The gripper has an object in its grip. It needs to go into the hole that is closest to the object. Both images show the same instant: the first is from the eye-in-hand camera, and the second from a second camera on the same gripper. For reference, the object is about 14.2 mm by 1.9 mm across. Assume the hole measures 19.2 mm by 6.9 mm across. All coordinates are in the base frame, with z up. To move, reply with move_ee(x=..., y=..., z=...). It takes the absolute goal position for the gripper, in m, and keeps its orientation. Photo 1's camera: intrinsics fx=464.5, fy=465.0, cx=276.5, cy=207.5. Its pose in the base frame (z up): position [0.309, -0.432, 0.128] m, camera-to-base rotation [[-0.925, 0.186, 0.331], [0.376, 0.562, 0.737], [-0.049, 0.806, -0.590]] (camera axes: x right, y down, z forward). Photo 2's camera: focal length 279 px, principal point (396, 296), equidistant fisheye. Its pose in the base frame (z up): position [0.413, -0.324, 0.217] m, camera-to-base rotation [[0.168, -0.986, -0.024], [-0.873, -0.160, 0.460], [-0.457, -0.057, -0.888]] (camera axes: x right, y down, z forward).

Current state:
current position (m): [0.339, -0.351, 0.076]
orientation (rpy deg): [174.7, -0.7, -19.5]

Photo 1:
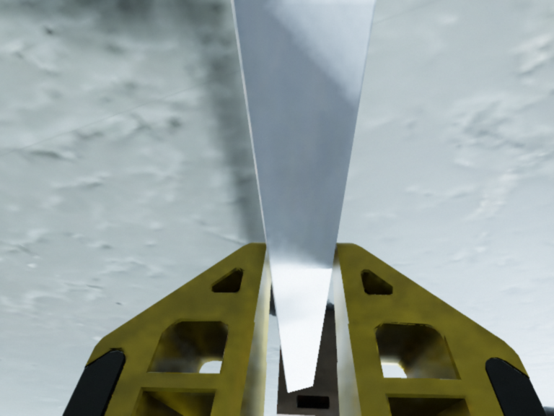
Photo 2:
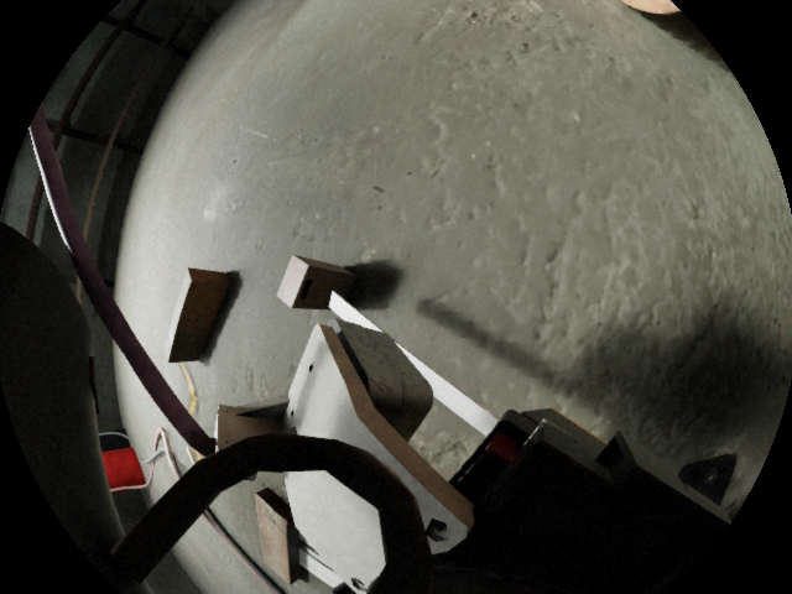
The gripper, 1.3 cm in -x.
move_ee(x=0.326, y=-0.351, z=0.076)
